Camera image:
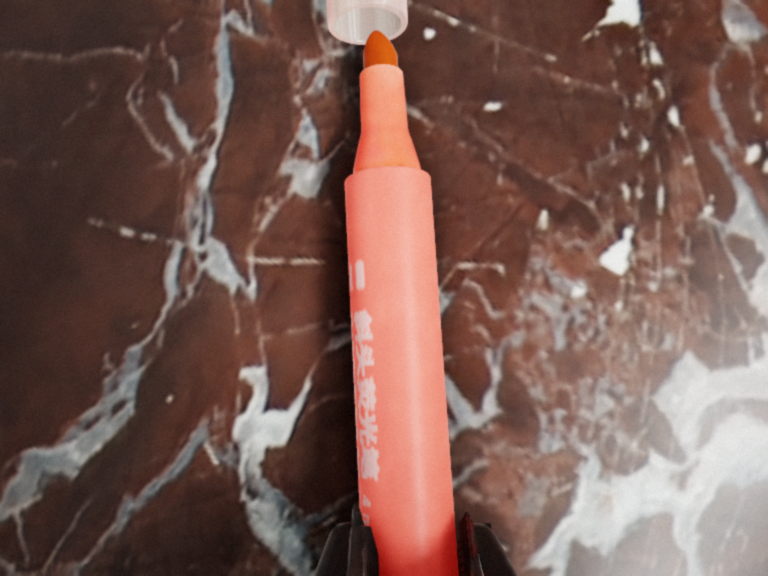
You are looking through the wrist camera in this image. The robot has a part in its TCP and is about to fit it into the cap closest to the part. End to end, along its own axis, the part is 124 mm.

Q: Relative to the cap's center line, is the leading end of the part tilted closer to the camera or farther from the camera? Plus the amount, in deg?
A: 3 degrees farther

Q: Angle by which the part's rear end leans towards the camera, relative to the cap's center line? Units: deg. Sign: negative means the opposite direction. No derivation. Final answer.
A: 3

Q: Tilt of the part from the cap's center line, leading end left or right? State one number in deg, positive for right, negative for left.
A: 0

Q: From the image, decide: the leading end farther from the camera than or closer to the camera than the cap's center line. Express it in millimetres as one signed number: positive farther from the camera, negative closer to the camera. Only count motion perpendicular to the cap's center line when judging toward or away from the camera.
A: 0

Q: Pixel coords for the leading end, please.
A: [379, 37]

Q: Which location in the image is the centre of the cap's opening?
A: [367, 25]

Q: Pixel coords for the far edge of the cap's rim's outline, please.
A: [369, 41]

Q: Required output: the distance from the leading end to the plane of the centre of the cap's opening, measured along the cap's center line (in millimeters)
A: 2

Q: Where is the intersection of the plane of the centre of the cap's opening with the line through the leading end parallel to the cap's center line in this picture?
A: [378, 24]

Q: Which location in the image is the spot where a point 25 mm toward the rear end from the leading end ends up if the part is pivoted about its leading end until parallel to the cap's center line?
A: [387, 175]
